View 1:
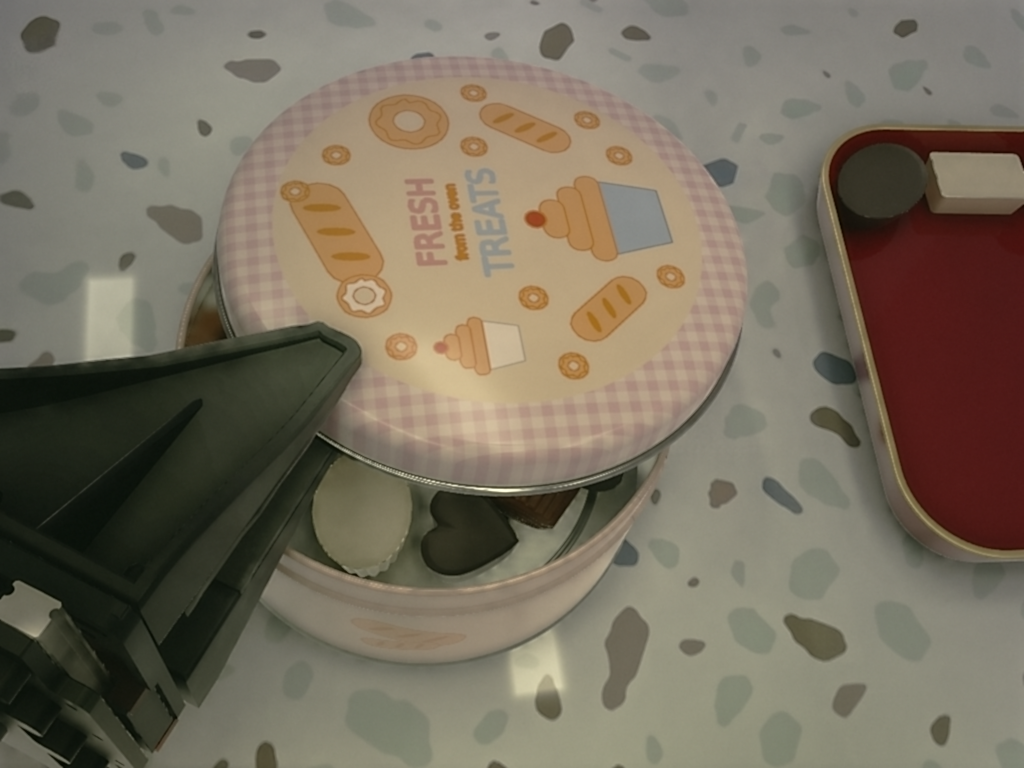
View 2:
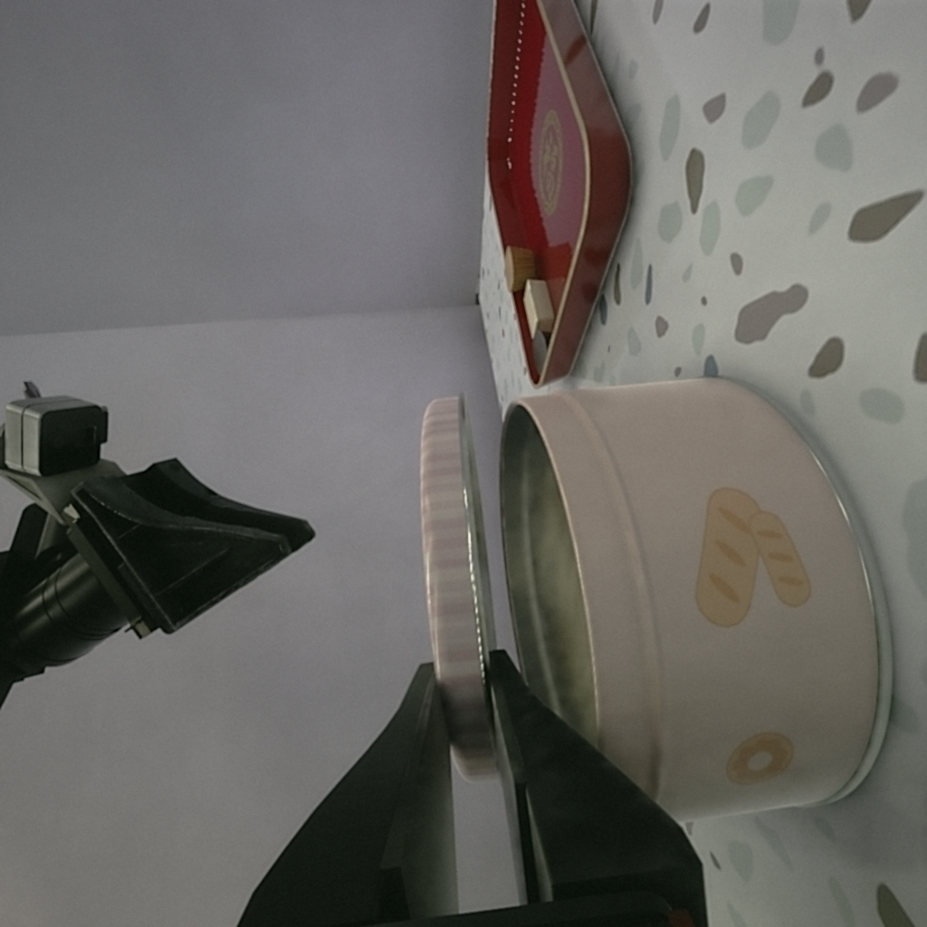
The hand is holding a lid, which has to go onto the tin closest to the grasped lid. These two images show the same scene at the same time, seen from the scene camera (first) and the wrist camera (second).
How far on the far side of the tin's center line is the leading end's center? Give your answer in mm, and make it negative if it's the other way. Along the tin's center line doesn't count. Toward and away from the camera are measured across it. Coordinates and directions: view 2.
+20.9
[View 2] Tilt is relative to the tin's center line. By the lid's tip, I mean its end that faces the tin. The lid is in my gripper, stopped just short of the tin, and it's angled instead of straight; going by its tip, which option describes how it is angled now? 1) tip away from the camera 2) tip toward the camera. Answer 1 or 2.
2
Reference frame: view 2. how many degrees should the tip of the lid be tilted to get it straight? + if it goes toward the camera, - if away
-6.7°
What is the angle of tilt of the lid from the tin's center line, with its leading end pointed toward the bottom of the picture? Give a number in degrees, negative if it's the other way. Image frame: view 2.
+1.0
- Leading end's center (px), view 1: (485, 263)
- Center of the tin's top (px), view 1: (434, 349)
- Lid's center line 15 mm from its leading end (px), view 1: (492, 225)
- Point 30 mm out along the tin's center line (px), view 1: (440, 287)
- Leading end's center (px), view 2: (486, 573)
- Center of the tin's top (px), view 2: (532, 595)
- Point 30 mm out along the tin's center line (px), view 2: (443, 606)
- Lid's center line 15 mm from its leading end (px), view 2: (447, 577)
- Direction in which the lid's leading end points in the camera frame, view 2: [0.99, -0.11, -0.05]
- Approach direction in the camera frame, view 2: [0.99, -0.10, 0.07]
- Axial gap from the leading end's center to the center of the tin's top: 12.5 mm
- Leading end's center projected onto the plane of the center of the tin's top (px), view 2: (519, 569)
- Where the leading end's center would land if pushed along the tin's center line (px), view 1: (481, 289)
